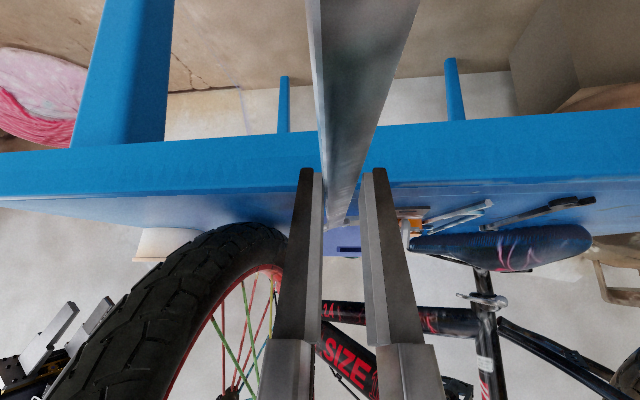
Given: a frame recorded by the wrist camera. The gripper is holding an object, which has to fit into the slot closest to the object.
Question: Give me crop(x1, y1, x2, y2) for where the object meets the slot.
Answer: crop(280, 170, 390, 280)
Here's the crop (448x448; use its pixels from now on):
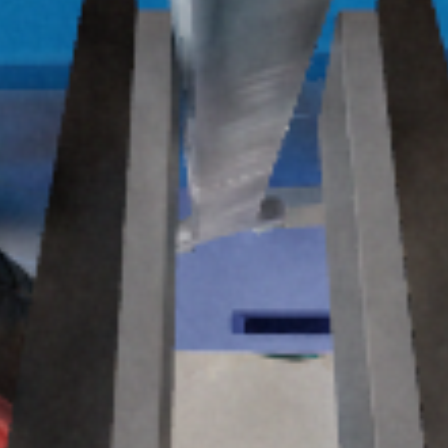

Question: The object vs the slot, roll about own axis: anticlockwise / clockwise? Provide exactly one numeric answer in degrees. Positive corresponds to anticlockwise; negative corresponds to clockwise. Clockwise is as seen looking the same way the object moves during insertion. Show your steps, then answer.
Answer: Across its leading end, its midline runs from [181, 244] to [262, 221]
Matched to the slot, that would run from [179, 232] to [264, 232]
So it's rolled about 16° anticlockwise
Answer: 16

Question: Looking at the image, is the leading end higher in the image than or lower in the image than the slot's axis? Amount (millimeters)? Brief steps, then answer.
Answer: Leading end at [221, 232], slot at [286, 322]
Gap along the axis ≈ 45.4 mm
Pushed straight in, it lands at [241, 254]
Its miss has a component of 69.2 px toward the top of the picture
Scale that way ≈ 3.8 px/mm
Offset = 69.2 / 3.8 = 18.2 mm
Answer: Higher, 18.2 mm

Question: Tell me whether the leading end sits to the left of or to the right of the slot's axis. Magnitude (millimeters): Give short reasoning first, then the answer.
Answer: Leading end at [221, 232], slot at [286, 322]
Gap along the axis ≈ 45.4 mm
Pushed straight in, it lands at [241, 254]
Its miss has a component of 42.8 px to the left
Scale that way ≈ 3.76 px/mm
Offset = 42.8 / 3.76 = 11.4 mm
Answer: Left, 11.4 mm

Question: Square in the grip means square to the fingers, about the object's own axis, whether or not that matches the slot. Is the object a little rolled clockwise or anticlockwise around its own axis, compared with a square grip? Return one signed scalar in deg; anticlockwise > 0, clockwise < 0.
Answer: 16

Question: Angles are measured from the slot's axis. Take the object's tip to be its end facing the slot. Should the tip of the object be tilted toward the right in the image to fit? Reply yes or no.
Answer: yes

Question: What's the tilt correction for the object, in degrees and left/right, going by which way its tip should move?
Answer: 8° right

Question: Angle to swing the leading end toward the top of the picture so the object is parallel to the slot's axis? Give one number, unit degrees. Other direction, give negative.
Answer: -1
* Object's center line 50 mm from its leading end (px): [225, 201]
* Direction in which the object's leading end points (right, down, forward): [0.04, 0.22, 0.98]
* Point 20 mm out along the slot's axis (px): [281, 319]
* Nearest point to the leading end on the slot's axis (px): [274, 314]
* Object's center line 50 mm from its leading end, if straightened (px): [188, 196]
